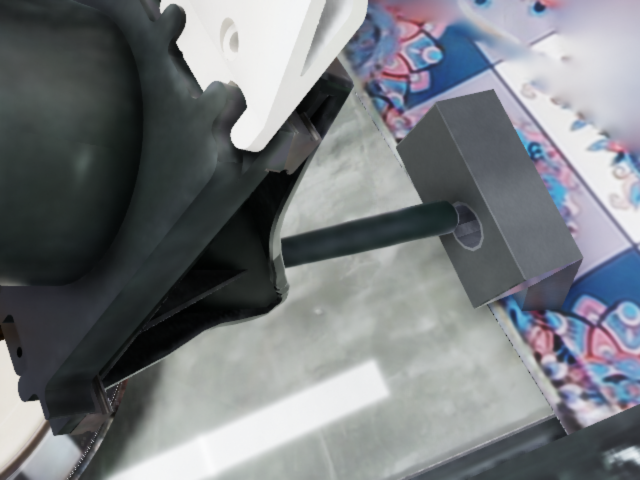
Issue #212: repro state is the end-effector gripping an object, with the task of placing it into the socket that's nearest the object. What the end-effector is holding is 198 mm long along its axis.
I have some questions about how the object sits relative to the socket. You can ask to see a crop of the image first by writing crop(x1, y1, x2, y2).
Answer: crop(330, 140, 510, 320)
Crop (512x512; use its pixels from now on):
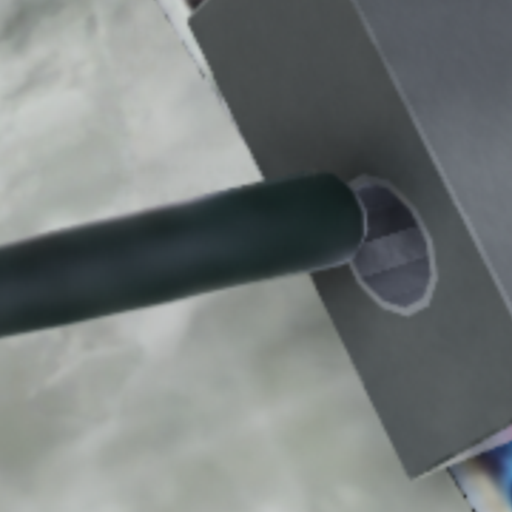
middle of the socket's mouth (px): (385, 245)
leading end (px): (346, 212)
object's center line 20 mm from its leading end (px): (234, 237)
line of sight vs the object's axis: 45°
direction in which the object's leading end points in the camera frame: [0.81, -0.18, 0.56]
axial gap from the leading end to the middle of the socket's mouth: 1.9 mm
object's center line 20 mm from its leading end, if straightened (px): (225, 250)
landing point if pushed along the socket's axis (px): (357, 209)
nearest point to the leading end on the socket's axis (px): (374, 248)
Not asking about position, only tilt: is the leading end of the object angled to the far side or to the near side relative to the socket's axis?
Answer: far side
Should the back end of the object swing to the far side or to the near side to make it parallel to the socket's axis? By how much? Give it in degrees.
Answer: 7° to the far side
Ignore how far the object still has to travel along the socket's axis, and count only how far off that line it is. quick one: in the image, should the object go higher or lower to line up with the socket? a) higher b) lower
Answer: b
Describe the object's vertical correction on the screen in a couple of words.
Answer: Move it down
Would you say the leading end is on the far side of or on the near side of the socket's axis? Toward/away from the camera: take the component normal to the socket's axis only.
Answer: far side
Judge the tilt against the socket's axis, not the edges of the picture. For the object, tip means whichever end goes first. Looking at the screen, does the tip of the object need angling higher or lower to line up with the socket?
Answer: Higher
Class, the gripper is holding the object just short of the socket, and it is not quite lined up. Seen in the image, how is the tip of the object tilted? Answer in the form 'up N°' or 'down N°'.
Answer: down 4°
